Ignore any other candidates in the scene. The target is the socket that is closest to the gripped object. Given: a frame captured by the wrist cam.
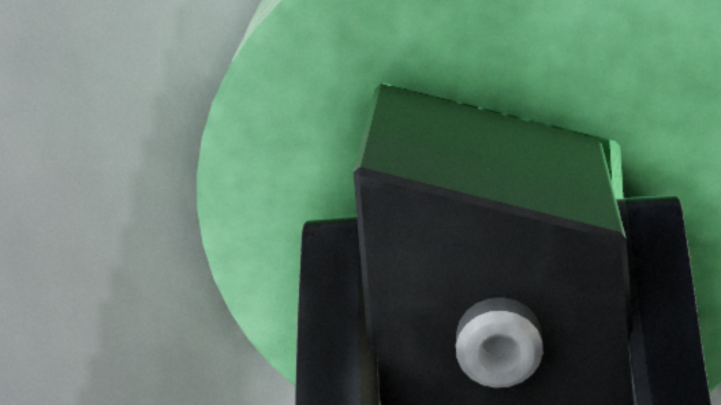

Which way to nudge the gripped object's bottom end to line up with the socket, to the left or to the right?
Right
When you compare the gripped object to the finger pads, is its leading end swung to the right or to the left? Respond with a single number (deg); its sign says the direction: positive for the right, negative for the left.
0
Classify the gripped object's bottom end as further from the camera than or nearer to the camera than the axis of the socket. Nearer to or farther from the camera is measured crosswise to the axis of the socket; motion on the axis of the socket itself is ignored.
Nearer
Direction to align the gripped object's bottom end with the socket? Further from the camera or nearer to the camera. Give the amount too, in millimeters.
2.6 mm further
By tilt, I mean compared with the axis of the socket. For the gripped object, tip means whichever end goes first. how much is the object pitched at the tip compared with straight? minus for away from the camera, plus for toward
-6°
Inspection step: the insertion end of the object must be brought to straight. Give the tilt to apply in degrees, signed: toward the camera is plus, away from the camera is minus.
6°
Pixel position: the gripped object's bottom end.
(499, 208)
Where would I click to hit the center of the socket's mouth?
(510, 216)
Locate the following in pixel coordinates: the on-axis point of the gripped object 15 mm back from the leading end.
(502, 269)
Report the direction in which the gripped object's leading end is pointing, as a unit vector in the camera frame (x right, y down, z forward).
[-0.01, -0.30, 0.95]
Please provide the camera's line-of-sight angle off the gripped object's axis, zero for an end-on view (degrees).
24
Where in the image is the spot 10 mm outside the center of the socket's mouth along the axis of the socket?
(512, 263)
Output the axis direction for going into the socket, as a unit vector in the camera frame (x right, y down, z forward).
[-0.01, -0.40, 0.92]
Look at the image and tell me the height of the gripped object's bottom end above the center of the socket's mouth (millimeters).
2.6
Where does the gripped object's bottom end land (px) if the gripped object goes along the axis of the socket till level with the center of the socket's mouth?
(499, 196)
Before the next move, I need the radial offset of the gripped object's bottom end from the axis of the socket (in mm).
2.8
